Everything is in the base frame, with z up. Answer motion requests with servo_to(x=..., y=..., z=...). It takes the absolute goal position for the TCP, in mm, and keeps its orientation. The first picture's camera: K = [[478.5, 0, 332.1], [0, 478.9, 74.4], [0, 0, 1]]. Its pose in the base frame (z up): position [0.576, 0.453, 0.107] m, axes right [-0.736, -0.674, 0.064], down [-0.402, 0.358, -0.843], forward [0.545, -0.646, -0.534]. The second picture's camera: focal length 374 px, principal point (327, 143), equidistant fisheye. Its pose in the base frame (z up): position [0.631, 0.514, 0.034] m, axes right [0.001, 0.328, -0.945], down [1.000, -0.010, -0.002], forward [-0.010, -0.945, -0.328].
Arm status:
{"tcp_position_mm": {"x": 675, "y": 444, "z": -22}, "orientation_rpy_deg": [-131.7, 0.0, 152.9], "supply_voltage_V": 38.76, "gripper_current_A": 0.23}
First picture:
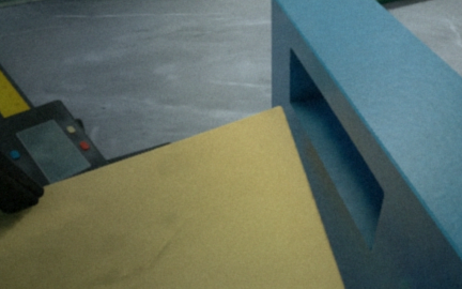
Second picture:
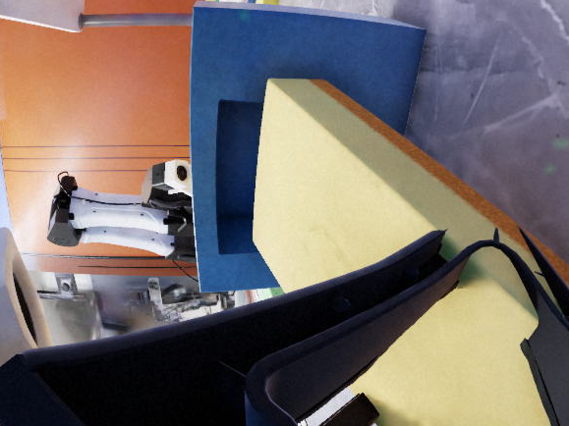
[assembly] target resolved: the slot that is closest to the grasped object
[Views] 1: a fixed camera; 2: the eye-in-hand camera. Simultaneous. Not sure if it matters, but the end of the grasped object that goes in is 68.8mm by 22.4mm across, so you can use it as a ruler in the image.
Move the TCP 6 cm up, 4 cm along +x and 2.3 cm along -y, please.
servo_to(x=715, y=421, z=38)

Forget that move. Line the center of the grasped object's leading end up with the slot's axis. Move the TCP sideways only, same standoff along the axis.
servo_to(x=686, y=439, z=-9)
